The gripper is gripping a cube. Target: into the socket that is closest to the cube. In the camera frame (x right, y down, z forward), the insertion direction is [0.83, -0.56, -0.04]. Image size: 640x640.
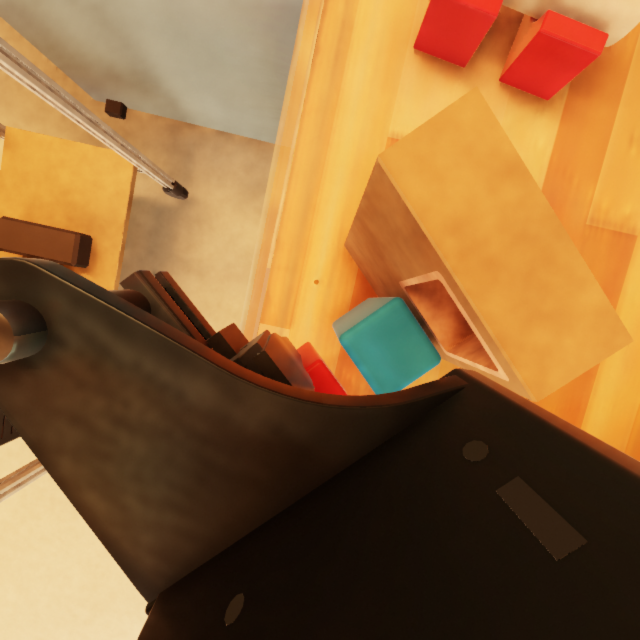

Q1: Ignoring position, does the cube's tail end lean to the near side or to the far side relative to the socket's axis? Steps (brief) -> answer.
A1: Leading end at [338, 382]
10 mm back along its center line: [313, 401]
If it were straight, that would be at [313, 399]
The difference has a component of 0.6 px to the near side
At about 0.67 px/mm, that's 0.6 / 0.67 = 0.9 mm
Its tail end leans asin(0.9 / 10) = 5° that way, so its leading end points to the far side
Final answer: near side
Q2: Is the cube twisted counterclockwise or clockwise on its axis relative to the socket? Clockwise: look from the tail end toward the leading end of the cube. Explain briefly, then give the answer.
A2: Across its leading end, its midline runs from [313, 347] to [363, 414]
Matched to the socket, that would run from [312, 346] to [364, 416]
So it's rolled about 7° clockwise
Final answer: clockwise
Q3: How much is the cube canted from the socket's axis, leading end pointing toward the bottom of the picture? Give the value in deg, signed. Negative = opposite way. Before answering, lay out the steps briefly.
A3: Leading end at [338, 382]
10 mm back along its center line: [313, 401]
If it were straight, that would be at [313, 399]
The difference has a component of 2.0 px toward the bottom of the picture
At about 3.19 px/mm, that's 2.0 / 3.19 = 0.6 mm
Its tail end leans asin(0.6 / 10) = 3° that way, so its leading end points toward the top of the picture
Final answer: -3
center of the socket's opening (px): [443, 322]
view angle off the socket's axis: 73°
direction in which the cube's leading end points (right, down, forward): [0.80, -0.59, 0.06]
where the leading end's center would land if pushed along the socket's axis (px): [438, 316]
